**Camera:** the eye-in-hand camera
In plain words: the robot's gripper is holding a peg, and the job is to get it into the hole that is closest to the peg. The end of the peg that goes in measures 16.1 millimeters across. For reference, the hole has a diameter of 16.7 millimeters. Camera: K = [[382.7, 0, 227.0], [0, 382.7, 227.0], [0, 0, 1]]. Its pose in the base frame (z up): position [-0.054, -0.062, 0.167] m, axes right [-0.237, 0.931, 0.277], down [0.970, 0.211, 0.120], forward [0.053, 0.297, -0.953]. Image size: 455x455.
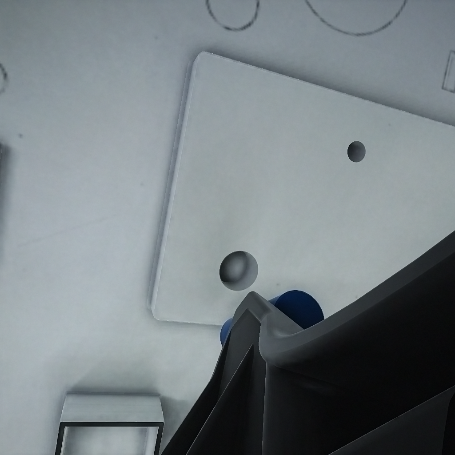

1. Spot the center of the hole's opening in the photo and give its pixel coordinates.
(239, 271)
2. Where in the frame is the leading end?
(239, 337)
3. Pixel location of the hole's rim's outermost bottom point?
(239, 290)
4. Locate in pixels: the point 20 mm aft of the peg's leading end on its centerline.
(259, 331)
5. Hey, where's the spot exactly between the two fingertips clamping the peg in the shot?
(269, 309)
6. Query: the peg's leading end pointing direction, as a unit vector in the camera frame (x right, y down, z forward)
[-0.31, 0.36, 0.88]
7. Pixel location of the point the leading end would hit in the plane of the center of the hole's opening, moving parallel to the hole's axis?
(230, 325)
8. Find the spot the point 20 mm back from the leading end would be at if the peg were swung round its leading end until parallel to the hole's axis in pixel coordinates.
(257, 360)
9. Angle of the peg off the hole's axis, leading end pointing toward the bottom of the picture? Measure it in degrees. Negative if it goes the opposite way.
+28
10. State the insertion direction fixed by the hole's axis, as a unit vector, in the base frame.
[0.00, 0.00, -1.00]
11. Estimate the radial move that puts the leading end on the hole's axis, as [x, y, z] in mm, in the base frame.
[-23.5, -2.1, 0.0]
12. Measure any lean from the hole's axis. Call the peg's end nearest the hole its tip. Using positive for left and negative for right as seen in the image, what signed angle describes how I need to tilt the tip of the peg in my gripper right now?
-4°
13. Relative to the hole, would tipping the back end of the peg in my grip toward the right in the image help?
No
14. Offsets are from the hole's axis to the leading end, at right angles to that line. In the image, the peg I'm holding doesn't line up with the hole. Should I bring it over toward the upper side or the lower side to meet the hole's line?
upper
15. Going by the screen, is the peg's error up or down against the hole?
The error is down on the screen.
